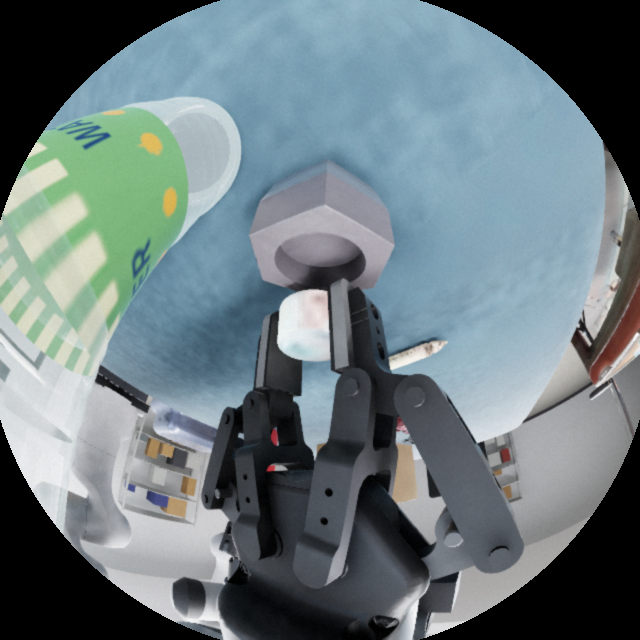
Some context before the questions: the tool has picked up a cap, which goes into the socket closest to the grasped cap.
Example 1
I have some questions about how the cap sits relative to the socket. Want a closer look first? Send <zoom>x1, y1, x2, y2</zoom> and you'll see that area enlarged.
<zoom>240, 210, 420, 390</zoom>
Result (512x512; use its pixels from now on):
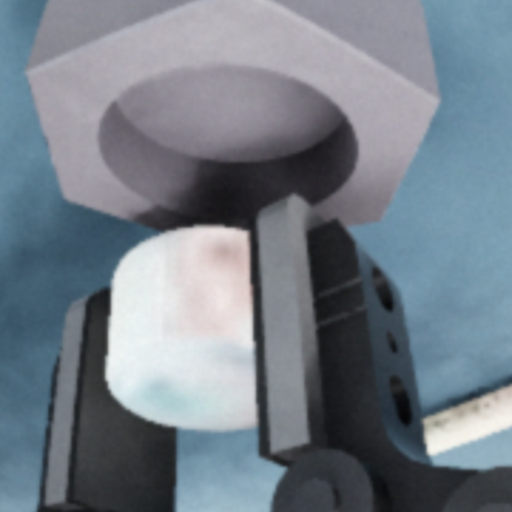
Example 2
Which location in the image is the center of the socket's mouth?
[227, 154]
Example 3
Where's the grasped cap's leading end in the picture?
[211, 284]
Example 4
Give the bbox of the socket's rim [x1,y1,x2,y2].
[97, 64, 358, 220]
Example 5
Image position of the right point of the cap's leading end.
[308, 288]
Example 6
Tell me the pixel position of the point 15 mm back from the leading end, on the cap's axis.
[209, 366]
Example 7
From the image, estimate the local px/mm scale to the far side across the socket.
4.3
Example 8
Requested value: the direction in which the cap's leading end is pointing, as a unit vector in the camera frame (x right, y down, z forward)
[0.01, -0.84, 0.54]
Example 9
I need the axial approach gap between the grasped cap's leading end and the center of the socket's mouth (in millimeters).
8.9 mm
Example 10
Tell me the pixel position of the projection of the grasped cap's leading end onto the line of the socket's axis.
[224, 209]
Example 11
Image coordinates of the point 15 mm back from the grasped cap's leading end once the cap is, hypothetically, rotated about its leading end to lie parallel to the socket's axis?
[206, 373]
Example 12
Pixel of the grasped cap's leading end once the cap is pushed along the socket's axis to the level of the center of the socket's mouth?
[215, 237]
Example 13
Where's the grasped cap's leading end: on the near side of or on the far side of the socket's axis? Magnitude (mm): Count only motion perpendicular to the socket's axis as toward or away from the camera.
far side, 23.9 mm
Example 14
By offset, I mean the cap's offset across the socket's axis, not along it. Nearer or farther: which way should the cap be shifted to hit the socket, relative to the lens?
Nearer
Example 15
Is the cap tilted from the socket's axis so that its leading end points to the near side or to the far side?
far side
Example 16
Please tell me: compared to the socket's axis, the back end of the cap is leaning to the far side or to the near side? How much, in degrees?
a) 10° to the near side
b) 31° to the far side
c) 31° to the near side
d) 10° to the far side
a
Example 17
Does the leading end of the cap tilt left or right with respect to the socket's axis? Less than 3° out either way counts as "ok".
ok
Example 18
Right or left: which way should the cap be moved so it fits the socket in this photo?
right
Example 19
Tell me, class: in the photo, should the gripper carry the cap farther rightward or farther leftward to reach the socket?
It should carry it farther rightward.
